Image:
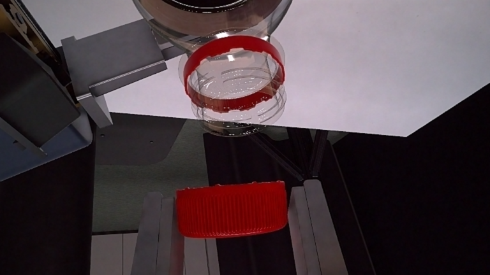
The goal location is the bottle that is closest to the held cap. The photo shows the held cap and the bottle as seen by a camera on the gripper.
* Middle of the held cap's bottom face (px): [230, 184]
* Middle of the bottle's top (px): [241, 115]
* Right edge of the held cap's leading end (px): [283, 180]
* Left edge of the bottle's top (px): [197, 122]
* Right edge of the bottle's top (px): [285, 107]
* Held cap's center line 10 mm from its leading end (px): [233, 221]
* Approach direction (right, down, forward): [-0.16, -0.87, 0.47]
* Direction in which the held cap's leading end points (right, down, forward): [-0.08, -0.98, 0.16]
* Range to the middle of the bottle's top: 9.7 cm
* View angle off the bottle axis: 58°
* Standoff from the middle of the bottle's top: 1.7 cm
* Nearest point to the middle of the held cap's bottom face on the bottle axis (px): [252, 170]
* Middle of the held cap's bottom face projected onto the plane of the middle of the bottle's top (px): [222, 131]

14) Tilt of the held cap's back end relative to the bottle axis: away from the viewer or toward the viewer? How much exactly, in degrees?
Away, 19°

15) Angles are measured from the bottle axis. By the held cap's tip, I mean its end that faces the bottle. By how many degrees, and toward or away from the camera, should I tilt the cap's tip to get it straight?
19 degrees, away from the camera.

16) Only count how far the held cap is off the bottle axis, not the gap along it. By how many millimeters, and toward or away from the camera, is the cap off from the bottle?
7 mm away from the camera.

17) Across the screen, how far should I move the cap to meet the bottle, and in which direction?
6 mm to the right

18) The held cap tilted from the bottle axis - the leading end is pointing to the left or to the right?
Right

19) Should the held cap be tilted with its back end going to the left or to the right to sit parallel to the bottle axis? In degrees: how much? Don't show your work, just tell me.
Right, 5°
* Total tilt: 20°
